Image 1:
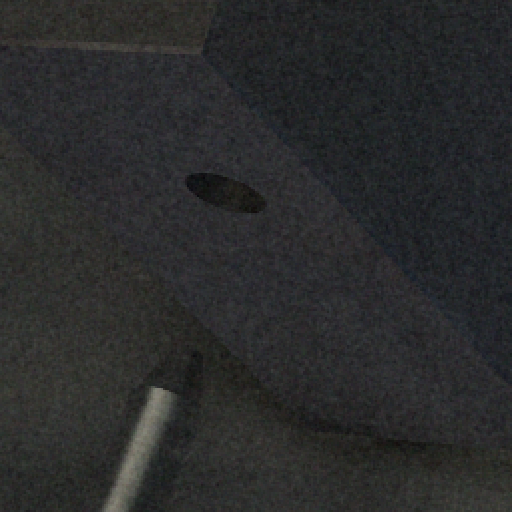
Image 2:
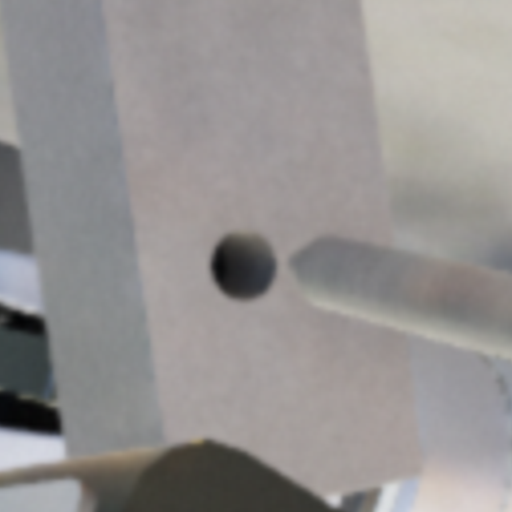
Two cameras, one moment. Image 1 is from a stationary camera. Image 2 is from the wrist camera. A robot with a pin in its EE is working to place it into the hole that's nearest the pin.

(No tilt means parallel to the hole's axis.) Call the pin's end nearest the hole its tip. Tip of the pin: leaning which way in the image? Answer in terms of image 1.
Right
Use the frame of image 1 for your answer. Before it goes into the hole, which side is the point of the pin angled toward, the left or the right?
It's angled toward the right.
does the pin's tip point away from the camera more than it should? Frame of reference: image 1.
yes
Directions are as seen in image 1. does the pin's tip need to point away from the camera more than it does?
no
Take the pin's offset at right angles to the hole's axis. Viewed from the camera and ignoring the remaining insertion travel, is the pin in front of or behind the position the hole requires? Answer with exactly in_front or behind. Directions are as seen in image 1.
in_front
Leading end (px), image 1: [188, 351]
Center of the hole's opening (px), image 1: [225, 193]
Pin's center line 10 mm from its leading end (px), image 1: [159, 424]
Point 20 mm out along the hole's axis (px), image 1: [173, 346]
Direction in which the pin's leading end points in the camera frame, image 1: [0.34, -0.83, 0.44]
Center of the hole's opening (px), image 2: [244, 265]
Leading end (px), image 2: [299, 264]
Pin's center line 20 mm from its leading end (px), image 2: [377, 283]
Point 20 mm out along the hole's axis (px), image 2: [313, 263]
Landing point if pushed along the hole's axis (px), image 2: [229, 265]
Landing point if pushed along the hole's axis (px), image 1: [242, 195]
